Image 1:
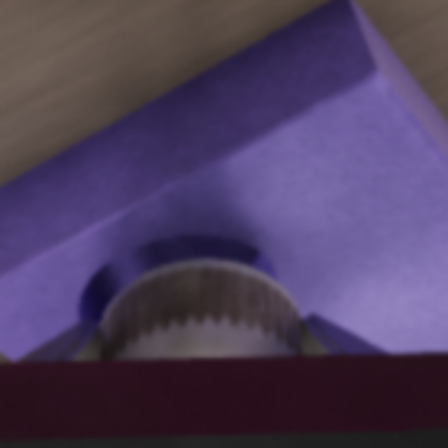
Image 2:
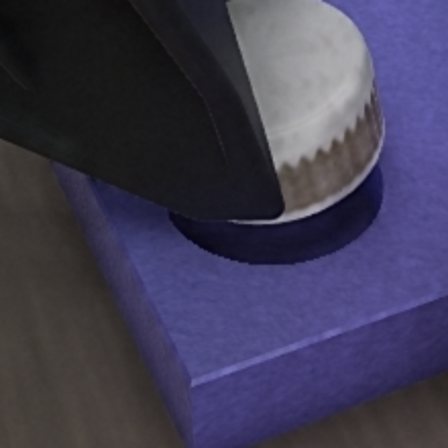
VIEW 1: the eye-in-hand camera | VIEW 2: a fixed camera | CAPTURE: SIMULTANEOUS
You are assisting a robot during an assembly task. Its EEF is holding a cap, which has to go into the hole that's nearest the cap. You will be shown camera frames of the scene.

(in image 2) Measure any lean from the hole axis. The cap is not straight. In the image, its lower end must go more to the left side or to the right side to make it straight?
left
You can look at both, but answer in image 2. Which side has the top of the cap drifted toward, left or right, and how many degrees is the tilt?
Left, 10.0°
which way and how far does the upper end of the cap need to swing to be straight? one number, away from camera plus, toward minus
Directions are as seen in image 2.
+5.0°
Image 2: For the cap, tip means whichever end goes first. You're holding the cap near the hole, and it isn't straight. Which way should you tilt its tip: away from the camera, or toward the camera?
toward
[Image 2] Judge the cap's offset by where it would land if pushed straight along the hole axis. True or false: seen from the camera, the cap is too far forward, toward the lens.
False
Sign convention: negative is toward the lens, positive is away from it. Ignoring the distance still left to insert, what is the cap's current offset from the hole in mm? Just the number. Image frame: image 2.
2.5
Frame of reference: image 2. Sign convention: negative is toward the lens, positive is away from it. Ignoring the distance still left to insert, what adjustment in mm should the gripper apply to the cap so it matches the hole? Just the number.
-2.5
